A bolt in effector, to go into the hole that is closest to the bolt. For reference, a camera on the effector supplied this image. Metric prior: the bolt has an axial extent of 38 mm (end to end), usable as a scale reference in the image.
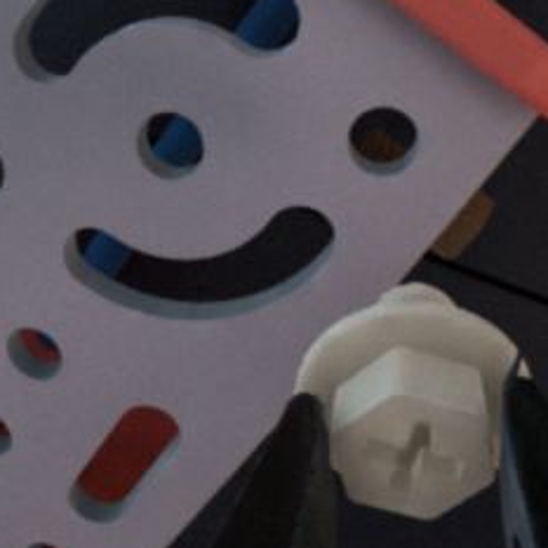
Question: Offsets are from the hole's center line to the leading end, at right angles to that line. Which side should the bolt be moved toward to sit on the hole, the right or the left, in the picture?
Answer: left

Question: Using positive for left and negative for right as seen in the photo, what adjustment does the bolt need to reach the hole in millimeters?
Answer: +3 mm

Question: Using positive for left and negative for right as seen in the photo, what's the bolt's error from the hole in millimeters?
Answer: -3 mm

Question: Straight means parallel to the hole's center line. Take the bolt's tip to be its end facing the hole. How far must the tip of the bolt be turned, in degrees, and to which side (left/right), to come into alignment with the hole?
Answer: 3 degrees, left

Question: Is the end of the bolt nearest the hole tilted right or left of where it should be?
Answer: right

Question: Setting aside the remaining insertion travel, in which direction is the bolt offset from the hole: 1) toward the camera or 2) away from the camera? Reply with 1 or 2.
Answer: 2

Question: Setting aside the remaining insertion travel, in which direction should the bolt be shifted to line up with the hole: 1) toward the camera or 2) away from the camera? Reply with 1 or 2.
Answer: 1

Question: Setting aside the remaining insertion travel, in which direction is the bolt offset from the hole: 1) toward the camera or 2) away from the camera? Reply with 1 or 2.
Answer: 2
